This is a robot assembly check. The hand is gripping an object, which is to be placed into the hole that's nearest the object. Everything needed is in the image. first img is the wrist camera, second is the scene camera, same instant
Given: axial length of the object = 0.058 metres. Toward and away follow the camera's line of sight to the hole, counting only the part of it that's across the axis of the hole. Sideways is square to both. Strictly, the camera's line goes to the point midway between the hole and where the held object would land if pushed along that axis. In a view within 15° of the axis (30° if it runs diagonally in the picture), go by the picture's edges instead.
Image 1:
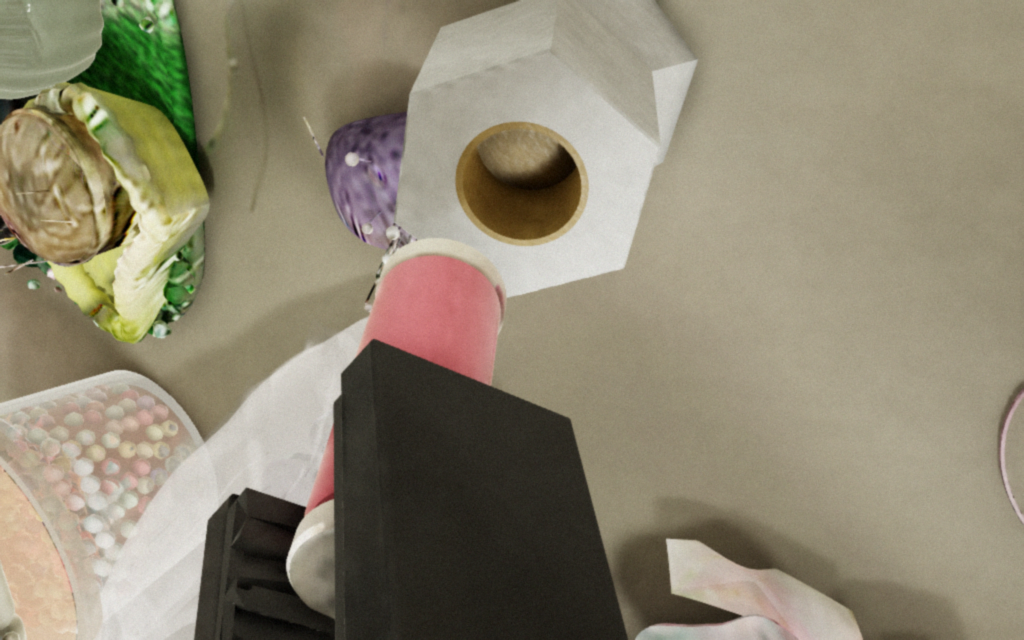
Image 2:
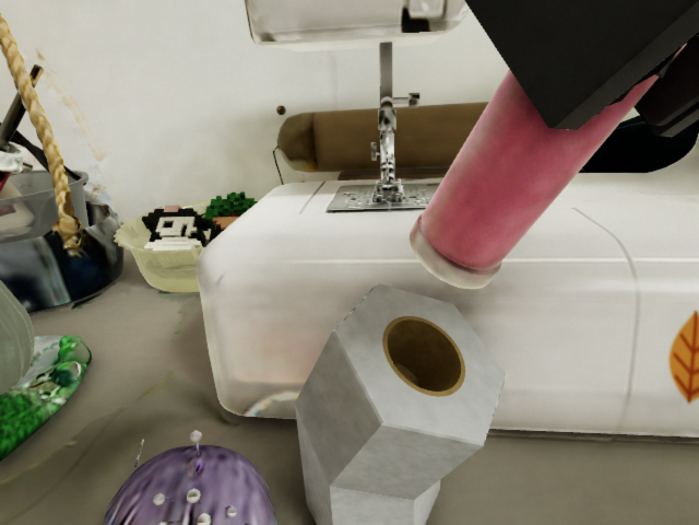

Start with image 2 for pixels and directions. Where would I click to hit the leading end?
(450, 253)
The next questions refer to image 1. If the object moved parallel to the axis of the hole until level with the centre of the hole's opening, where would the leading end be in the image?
(468, 196)
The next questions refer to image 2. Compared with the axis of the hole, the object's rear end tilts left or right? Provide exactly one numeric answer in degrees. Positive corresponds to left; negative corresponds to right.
-1
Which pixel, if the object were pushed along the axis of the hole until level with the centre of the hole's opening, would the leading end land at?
(389, 341)
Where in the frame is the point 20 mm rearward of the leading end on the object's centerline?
(501, 182)
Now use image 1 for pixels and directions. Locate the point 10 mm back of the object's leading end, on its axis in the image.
(434, 329)
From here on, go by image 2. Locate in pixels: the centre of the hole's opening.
(424, 353)
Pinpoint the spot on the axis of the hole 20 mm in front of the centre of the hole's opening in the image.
(460, 307)
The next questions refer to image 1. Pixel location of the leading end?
(443, 292)
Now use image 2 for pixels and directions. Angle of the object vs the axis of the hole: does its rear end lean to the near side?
Yes
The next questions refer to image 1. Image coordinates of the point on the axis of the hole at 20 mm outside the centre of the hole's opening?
(513, 238)
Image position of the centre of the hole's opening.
(521, 186)
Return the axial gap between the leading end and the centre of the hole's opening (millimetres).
33.9
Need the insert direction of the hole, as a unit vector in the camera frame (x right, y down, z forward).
[0.08, -0.56, 0.82]
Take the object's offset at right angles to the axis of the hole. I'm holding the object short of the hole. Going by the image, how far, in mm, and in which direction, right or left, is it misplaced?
9.4 mm, left
